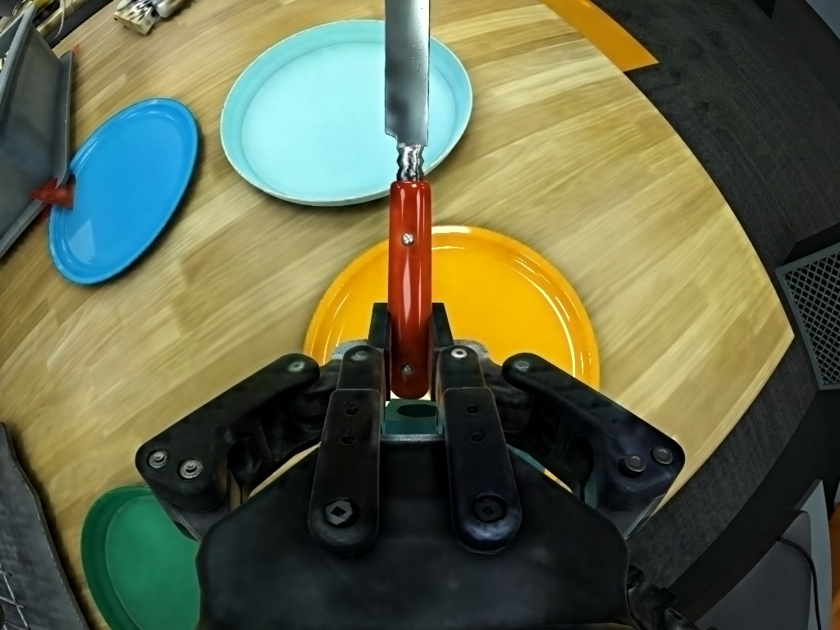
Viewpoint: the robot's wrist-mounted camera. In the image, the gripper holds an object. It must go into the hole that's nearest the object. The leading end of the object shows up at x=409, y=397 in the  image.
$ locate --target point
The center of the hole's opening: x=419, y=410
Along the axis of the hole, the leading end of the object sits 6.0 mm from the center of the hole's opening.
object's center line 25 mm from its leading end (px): x=409, y=343
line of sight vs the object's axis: 56.9°
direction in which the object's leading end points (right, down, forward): [-0.01, 0.94, 0.35]
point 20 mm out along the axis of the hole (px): x=418, y=365
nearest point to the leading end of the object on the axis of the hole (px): x=419, y=397
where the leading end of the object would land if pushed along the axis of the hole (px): x=409, y=410
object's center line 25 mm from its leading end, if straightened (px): x=409, y=339
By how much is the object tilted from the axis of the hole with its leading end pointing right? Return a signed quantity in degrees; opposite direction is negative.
-0.5
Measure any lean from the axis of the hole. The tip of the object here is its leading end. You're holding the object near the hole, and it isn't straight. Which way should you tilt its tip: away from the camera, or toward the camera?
toward
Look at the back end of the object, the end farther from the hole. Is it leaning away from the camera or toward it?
Toward it
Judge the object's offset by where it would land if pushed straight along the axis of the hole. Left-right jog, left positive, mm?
-3.9 mm
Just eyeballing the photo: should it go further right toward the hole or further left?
It should go further right.
